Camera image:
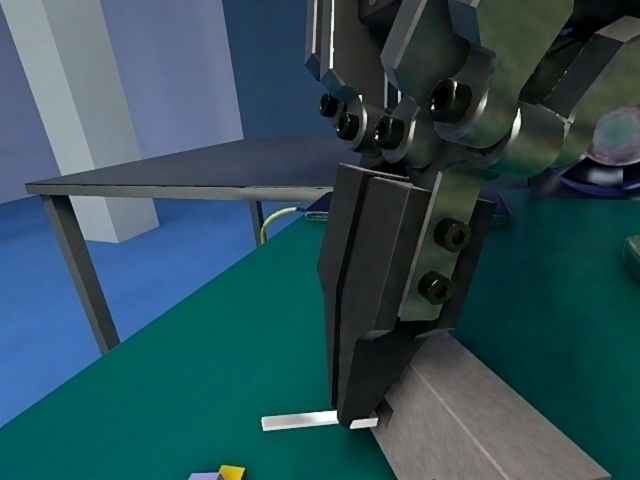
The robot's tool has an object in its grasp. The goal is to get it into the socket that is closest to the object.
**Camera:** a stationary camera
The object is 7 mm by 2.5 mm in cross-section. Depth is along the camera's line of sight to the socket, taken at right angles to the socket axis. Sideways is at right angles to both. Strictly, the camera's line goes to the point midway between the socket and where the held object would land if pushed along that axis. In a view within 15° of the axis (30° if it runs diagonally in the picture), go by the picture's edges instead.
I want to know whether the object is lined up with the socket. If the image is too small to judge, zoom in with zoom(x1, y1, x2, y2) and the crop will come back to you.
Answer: zoom(230, 320, 390, 480)
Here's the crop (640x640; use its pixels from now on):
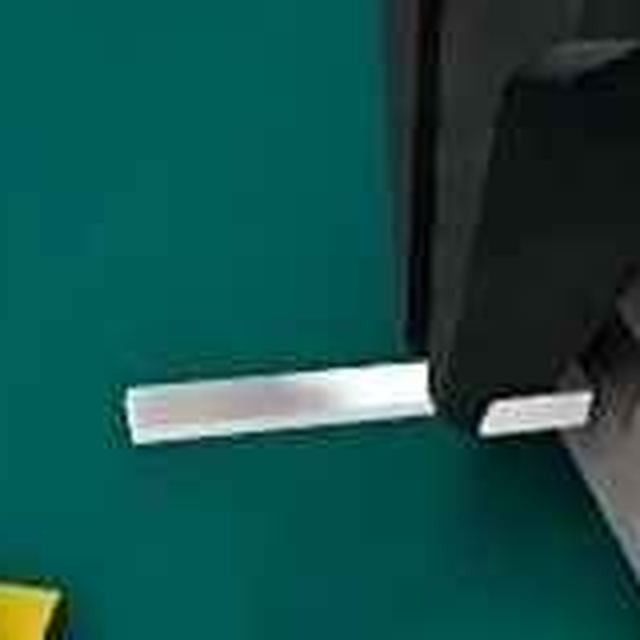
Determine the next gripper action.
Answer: Tilt the object's rear end 2° up in the image, pivoting on its leading end. Shift the object 1 mm up in the image and 1 mm towards the camera. Then slide it straight in.
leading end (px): (563, 365)
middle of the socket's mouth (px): (602, 340)
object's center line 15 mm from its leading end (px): (346, 385)
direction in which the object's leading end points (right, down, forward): [0.93, 0.10, 0.36]
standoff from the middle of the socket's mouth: 2 mm
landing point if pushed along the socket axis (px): (593, 364)
